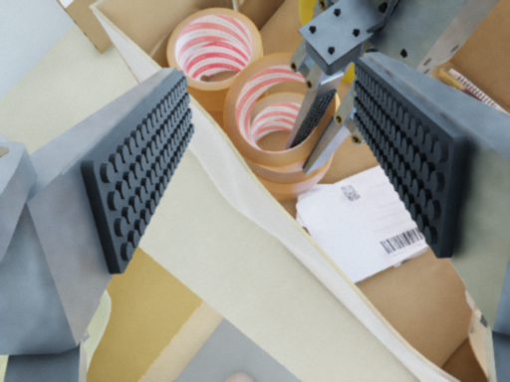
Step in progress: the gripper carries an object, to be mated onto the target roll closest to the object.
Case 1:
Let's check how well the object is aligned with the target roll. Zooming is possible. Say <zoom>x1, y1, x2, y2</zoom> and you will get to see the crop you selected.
<zoom>180, 50, 400, 270</zoom>
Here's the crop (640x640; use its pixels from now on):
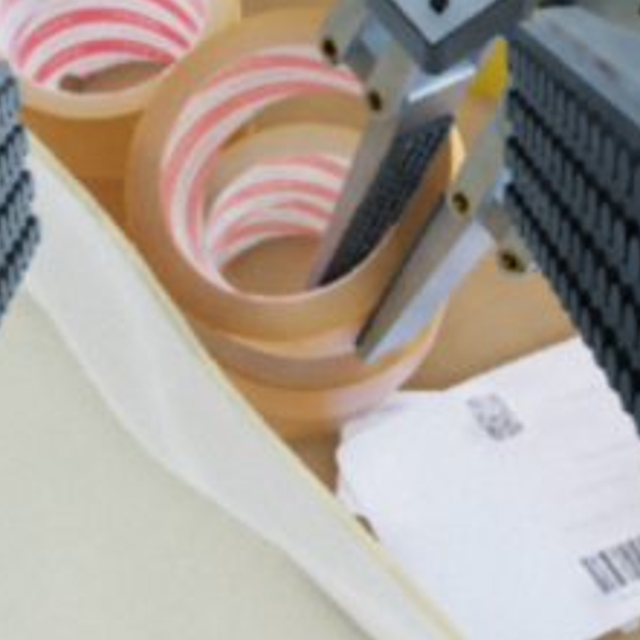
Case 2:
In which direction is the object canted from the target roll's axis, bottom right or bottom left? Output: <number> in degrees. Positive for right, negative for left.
14.7
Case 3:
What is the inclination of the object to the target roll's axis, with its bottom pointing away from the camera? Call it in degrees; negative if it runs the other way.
10.1
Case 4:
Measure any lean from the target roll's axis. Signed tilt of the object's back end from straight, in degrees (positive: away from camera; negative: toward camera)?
-10.1°
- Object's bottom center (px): (312, 203)
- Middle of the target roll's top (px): (307, 252)
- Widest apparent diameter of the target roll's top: 291 px
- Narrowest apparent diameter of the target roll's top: 266 px
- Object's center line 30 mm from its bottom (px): (286, 177)
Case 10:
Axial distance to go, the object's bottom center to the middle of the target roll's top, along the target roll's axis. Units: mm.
Hard to tell at this size: probably 8 to 53 mm. A closer look would settle it.
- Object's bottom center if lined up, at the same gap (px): (307, 203)
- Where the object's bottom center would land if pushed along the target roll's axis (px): (311, 251)
